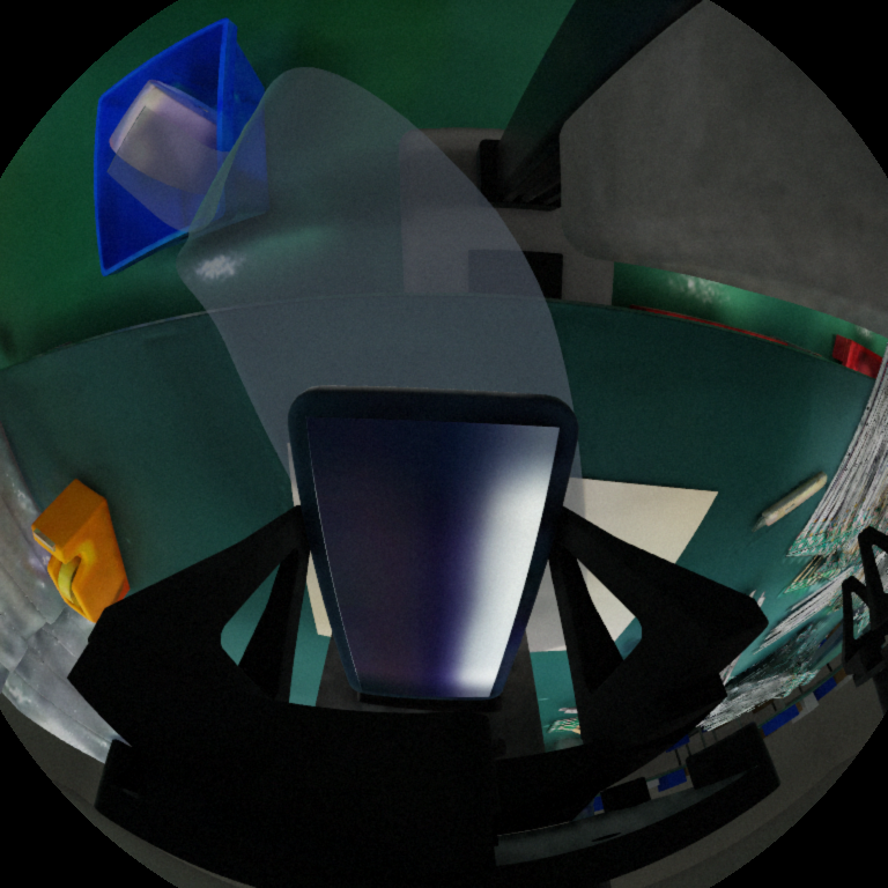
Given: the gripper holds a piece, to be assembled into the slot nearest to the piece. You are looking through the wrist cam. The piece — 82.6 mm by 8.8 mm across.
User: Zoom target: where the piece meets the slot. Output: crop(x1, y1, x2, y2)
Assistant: crop(360, 260, 850, 750)
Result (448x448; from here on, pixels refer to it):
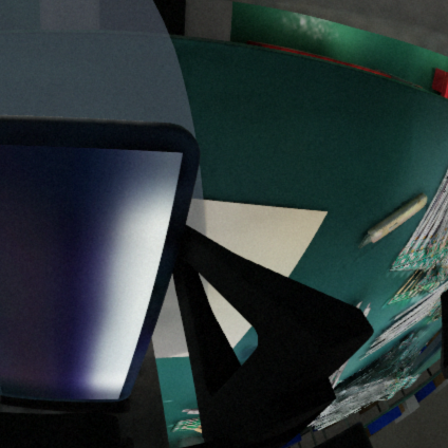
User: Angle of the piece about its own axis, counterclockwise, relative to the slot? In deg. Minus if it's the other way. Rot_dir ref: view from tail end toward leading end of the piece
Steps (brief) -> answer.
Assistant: Across its leading end, its midline runs from [1, 391] to [119, 397]
Matched to the slot, that would run from [1, 392] to [119, 396]
So it's rolled about 1° clockwise
Answer: -1
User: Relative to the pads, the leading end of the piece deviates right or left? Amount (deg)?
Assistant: Left, 1 degree
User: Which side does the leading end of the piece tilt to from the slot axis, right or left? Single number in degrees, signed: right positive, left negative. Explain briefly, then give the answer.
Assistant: Leading end at [60, 396]
50 mm back along its center line: [60, 356]
If it were straight, that would be at [74, 362]
The difference has a component of 14.7 px left
At about 2.02 px/mm, that's 14.7 / 2.02 = 7.3 mm
Its tail end leans asin(7.3 / 50) = 8° that way, so its leading end points right
Answer: 8
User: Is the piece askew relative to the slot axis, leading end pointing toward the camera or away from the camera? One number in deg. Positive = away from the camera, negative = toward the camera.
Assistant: -1
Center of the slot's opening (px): [65, 403]
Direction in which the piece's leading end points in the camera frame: [-0.04, 0.91, 0.42]
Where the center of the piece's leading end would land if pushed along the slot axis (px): [57, 402]
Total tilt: 8 degrees
